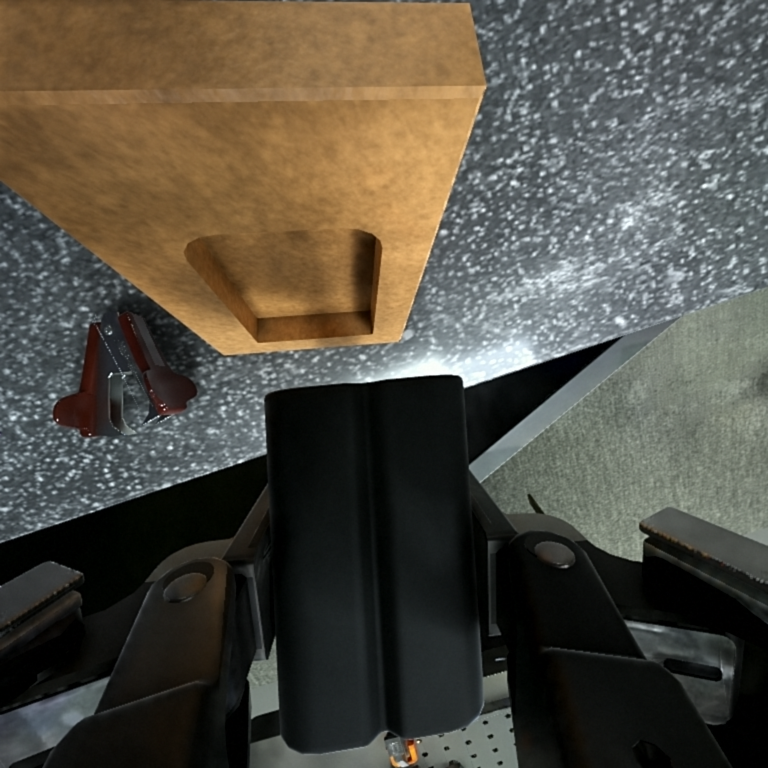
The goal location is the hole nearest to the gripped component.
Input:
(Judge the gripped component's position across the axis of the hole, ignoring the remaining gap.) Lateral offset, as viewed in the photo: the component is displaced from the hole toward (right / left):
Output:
Right
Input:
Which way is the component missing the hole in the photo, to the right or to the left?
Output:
It's missing it to the right.
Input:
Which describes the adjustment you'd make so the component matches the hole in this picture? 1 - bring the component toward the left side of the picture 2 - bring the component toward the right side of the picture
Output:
1
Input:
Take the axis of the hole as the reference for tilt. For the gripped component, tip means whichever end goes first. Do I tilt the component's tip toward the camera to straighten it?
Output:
No.
